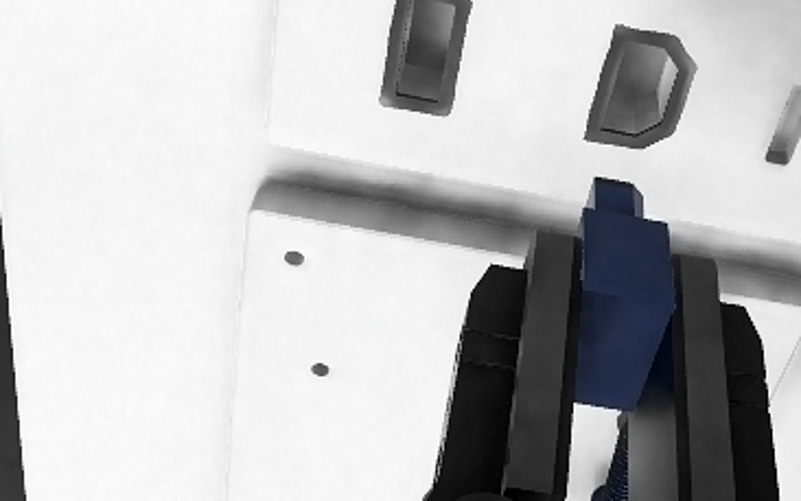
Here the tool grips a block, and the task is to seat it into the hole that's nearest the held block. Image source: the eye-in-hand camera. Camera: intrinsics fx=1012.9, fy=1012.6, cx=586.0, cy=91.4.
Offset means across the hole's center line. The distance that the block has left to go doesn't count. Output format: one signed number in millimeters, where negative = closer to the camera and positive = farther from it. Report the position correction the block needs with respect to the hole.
-6.0

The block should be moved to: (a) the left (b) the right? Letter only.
b

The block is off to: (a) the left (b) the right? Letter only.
a
